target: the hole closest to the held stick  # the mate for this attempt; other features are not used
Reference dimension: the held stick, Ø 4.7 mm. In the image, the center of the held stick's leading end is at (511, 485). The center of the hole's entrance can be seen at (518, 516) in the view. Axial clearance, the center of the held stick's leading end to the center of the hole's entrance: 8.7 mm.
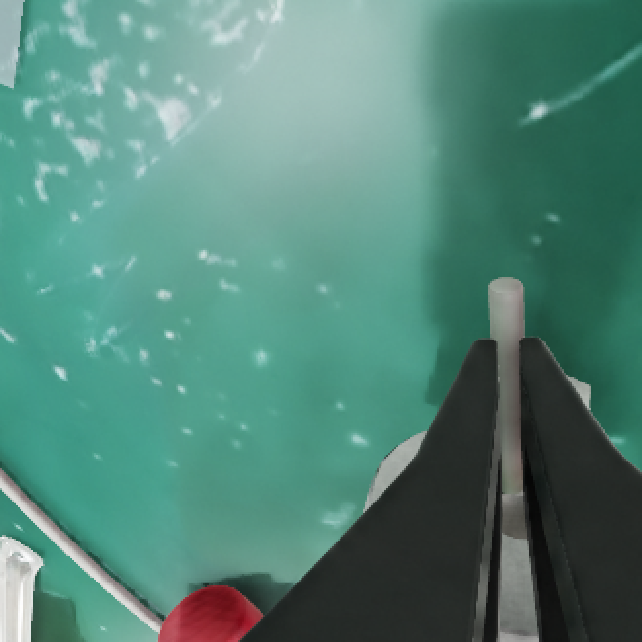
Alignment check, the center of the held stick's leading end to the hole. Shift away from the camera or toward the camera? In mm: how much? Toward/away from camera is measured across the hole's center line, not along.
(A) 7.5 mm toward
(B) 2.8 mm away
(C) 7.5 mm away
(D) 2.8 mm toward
B

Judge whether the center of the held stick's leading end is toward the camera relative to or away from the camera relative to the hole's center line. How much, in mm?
toward, 2.8 mm

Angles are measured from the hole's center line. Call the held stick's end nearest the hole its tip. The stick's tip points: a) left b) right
b
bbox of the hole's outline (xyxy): [487, 494, 548, 539]
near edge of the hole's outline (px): (509, 536)
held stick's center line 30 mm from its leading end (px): (507, 331)
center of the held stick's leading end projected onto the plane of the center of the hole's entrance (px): (497, 520)
